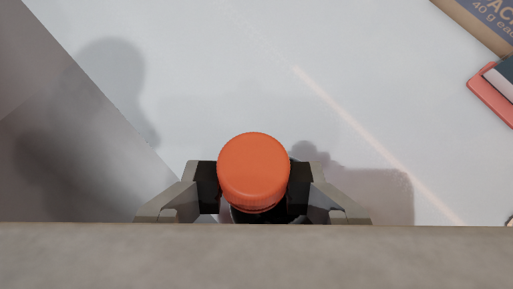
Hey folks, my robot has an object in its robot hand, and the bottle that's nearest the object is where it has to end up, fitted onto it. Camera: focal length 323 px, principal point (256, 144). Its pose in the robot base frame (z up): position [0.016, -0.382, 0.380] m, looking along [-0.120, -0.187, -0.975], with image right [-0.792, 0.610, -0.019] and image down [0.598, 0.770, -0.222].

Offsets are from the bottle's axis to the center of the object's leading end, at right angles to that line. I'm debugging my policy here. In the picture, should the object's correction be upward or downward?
Downward
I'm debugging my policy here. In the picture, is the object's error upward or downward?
Upward
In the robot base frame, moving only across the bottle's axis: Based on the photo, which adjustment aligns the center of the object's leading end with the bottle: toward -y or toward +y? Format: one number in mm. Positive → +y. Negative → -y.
13
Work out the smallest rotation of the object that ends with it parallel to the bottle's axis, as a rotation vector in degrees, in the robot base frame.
[-8, 8, 0]
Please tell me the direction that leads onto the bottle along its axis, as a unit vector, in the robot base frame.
[0.00, 0.00, -1.00]
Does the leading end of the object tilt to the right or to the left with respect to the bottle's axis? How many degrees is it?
1 deg left
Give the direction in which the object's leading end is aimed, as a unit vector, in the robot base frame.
[0.14, 0.14, -0.98]
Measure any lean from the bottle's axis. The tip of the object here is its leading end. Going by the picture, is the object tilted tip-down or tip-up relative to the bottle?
tip-down
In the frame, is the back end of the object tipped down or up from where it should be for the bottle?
up
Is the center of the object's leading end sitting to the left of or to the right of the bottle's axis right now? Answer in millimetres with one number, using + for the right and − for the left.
-13
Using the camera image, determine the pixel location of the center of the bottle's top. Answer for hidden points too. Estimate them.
(281, 194)
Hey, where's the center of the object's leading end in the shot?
(253, 180)
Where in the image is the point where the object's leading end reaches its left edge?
(219, 179)
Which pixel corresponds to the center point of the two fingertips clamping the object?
(253, 171)
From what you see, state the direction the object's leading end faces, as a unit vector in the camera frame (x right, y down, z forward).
[0.00, 0.41, 0.91]
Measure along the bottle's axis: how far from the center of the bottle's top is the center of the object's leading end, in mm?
Unclear from nearly end-on: roughly 2 to 19 mm. A look from the side would settle it.
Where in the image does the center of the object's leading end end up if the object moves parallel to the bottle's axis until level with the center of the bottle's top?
(254, 181)
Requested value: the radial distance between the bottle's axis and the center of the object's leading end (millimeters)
14
